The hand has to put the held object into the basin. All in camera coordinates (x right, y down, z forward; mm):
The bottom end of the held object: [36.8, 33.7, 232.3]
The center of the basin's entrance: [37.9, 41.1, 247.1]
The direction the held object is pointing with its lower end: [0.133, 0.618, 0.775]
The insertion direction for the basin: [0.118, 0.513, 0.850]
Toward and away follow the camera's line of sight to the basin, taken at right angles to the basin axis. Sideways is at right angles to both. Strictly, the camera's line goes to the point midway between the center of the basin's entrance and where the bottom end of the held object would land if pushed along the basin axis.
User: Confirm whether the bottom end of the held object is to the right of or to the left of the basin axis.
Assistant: right

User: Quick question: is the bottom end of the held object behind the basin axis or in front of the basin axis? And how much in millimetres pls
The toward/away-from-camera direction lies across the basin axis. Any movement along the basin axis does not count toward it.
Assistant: in front, 1.2 mm

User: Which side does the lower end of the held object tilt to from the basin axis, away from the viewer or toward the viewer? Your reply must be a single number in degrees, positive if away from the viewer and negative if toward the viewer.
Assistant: -7

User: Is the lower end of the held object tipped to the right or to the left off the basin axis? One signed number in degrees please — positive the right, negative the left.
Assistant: 2
